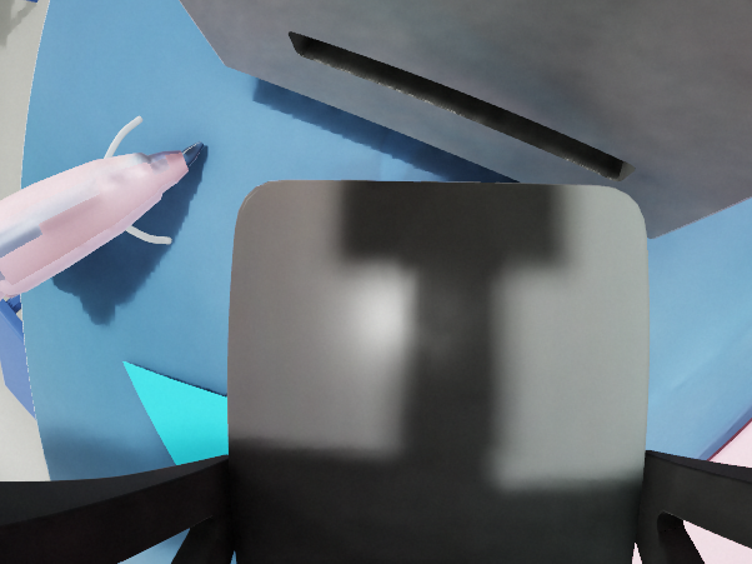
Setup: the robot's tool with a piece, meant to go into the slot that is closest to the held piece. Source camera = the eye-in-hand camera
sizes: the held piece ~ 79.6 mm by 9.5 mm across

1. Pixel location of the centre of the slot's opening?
(454, 101)

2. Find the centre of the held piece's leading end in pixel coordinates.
(443, 185)

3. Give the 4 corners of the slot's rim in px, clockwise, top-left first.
(286, 29), (638, 168), (618, 183), (297, 55)

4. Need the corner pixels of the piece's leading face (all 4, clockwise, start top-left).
(255, 176), (628, 183), (611, 195), (270, 188)

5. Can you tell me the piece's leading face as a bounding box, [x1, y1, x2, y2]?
[255, 176, 628, 195]

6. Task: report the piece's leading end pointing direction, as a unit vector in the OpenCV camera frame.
[0.02, -0.97, 0.22]

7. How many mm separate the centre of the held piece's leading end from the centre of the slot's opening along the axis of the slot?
19 mm

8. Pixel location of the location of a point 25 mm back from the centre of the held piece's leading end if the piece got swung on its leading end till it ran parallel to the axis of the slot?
(389, 306)

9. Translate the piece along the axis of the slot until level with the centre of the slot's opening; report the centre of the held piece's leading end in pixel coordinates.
(479, 103)

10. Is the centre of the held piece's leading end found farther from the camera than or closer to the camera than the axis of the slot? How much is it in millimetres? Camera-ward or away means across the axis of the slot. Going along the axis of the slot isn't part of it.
4 mm closer

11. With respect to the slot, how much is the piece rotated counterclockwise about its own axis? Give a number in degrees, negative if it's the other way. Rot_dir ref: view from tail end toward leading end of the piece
0

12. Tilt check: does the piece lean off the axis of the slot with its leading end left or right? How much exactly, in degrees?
22° left

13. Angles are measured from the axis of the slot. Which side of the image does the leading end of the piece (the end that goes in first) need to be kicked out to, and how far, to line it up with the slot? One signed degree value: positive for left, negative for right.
-22°
